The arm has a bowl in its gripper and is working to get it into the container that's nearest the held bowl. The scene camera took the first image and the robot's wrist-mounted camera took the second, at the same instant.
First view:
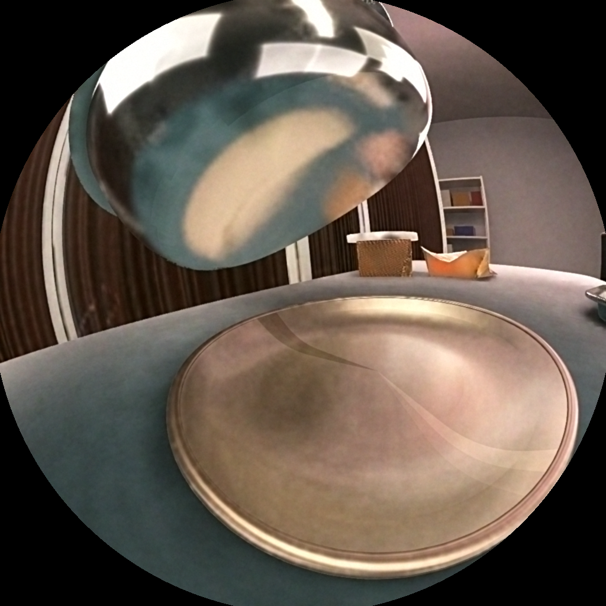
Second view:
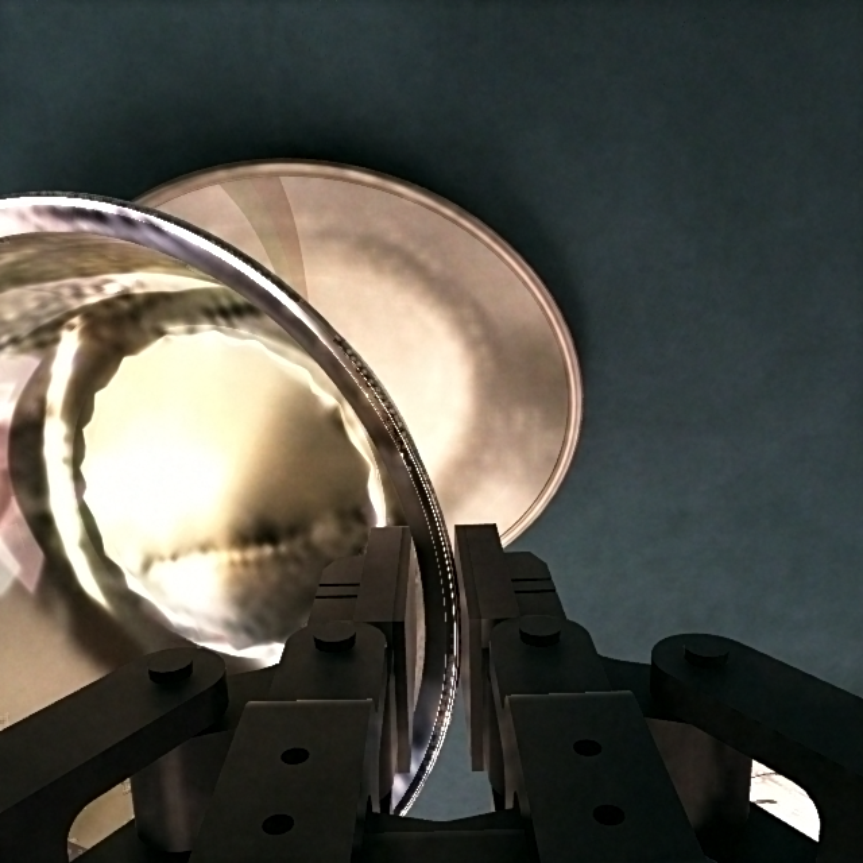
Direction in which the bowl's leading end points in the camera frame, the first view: [0.51, 0.85, 0.09]
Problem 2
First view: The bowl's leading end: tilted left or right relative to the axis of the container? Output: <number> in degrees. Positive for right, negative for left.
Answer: +26
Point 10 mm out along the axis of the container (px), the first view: (379, 309)
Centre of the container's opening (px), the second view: (313, 417)
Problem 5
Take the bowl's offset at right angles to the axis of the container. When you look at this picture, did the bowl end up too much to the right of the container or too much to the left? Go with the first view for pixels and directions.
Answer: left
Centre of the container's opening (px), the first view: (379, 336)
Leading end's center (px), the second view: (224, 496)
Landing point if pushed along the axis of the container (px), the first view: (330, 339)
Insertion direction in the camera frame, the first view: [0.09, 0.97, 0.23]
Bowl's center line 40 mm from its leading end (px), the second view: (107, 574)
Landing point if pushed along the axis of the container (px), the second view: (261, 376)
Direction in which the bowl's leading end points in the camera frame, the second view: [0.31, -0.27, 0.91]
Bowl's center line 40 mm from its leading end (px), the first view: (261, 128)
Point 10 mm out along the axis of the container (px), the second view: (308, 442)
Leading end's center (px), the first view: (320, 207)
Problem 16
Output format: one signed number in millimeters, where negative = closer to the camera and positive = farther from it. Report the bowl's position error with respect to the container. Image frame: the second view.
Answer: -8.4
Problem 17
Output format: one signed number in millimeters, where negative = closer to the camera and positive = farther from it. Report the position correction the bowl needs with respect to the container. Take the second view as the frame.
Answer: 8.4
